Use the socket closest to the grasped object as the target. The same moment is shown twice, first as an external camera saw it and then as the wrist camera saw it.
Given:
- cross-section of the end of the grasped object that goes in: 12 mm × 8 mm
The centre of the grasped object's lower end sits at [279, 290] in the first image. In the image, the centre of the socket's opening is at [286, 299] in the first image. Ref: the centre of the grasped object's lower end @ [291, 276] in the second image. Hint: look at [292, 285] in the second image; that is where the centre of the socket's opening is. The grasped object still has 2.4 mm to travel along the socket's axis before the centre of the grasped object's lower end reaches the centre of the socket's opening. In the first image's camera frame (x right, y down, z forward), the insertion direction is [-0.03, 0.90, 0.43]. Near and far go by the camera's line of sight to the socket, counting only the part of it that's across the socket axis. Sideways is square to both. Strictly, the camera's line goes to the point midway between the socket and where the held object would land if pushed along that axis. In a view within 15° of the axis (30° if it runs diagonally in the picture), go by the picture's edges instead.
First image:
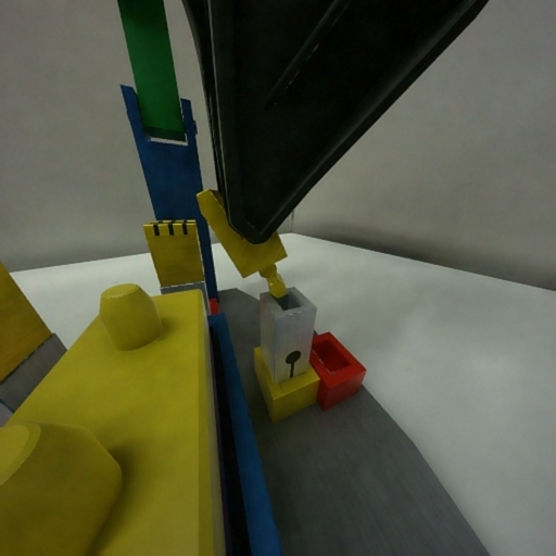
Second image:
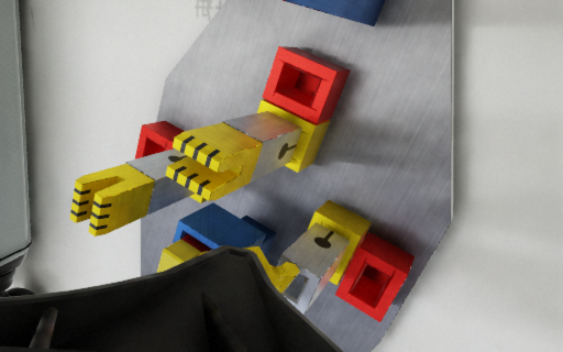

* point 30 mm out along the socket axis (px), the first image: [290, 238]
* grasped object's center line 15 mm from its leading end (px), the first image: [266, 266]
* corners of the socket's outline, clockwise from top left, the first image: [271, 294], [289, 291], [303, 305], [283, 310]
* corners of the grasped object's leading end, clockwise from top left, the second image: [295, 262], [301, 272], [287, 289], [281, 279]
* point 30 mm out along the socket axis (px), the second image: [260, 320]
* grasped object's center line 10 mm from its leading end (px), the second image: [274, 278]
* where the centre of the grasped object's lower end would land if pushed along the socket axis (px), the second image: [293, 273]
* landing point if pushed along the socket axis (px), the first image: [279, 294]
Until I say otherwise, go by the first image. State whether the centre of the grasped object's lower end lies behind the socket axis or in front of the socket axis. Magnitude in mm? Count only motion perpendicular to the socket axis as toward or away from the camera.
4 mm behind
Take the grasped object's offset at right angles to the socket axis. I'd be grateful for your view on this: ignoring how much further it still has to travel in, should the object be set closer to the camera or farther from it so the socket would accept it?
closer
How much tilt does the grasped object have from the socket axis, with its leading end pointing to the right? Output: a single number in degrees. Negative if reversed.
25
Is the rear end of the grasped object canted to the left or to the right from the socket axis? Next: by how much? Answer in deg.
25° left
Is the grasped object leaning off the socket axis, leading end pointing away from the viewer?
yes
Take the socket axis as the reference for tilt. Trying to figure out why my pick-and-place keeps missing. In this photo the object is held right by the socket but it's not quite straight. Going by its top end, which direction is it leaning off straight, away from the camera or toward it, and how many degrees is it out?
Toward the camera, 8°
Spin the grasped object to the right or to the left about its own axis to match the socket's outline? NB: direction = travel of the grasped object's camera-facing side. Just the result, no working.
right
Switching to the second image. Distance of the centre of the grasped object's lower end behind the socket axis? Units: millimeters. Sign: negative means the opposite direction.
-5
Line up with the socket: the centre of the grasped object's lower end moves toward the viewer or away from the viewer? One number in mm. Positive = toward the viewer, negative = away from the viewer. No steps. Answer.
-5
